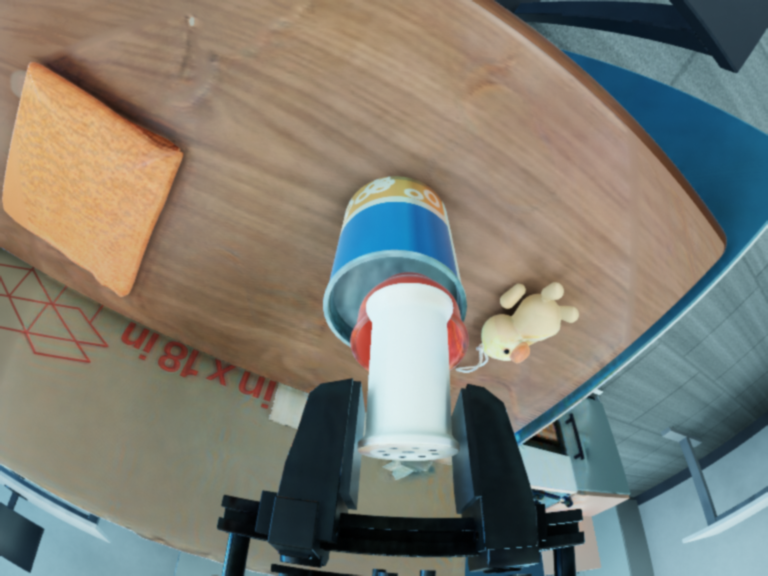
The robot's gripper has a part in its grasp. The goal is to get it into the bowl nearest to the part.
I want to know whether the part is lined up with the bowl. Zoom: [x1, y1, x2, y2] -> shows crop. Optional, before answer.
[170, 100, 580, 510]
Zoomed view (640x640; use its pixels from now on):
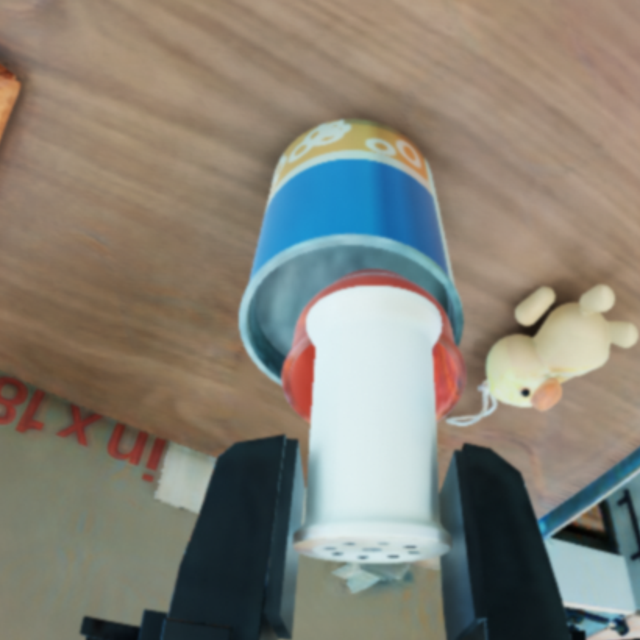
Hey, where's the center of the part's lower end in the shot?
[374, 323]
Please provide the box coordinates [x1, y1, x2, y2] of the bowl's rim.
[290, 325, 457, 437]
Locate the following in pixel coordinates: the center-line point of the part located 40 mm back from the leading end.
[372, 505]
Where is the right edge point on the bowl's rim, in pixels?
[458, 384]
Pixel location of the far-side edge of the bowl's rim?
[375, 437]
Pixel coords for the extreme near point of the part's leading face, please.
[372, 284]
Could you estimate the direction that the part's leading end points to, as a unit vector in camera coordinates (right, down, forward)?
[0.04, -0.82, 0.56]
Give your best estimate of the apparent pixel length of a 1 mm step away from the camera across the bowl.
2.6
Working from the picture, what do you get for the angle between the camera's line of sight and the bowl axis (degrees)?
48.6°
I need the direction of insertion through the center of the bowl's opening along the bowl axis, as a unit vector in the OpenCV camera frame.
[0.03, -0.64, 0.77]
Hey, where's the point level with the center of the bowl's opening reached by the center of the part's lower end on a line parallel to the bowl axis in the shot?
[373, 308]
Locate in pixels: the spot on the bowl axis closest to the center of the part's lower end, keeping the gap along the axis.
[374, 401]
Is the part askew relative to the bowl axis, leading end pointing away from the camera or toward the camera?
Toward
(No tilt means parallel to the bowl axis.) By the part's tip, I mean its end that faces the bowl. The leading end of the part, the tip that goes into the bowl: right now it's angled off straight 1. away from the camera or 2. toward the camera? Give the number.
2
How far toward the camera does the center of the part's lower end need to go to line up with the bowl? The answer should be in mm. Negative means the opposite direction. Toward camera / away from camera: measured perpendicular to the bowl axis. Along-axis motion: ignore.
-26
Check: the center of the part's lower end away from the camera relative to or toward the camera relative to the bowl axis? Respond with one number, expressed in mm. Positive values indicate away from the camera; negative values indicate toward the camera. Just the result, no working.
-26
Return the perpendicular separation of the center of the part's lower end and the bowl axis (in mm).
26 mm
